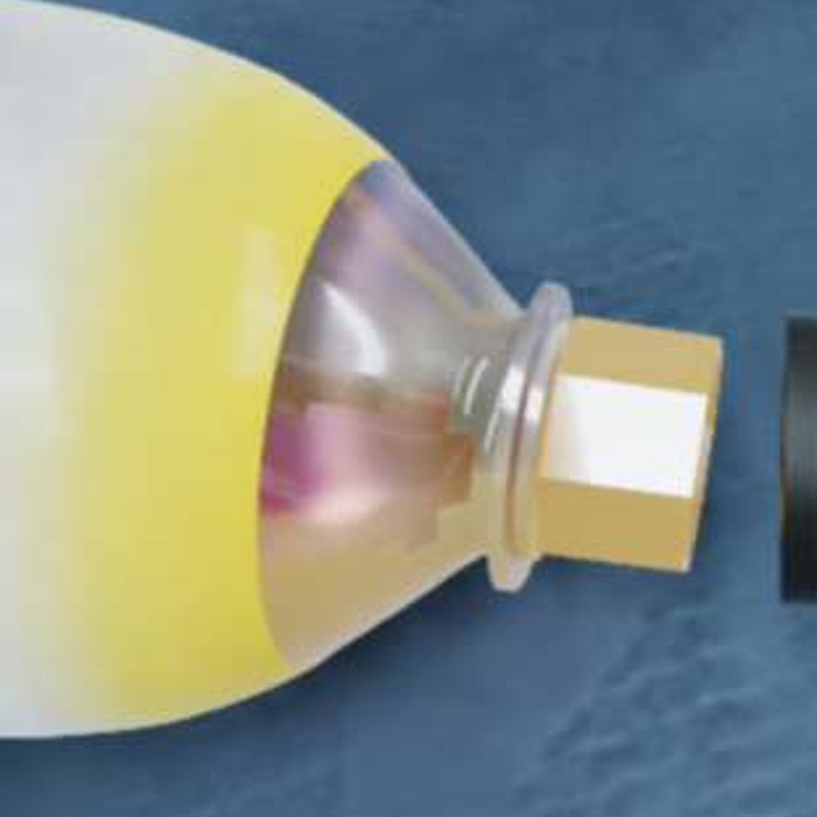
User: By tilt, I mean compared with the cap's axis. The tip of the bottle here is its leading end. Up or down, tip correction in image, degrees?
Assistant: Up 7°

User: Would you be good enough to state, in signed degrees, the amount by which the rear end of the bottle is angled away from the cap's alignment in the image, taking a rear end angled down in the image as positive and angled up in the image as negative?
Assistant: -7°
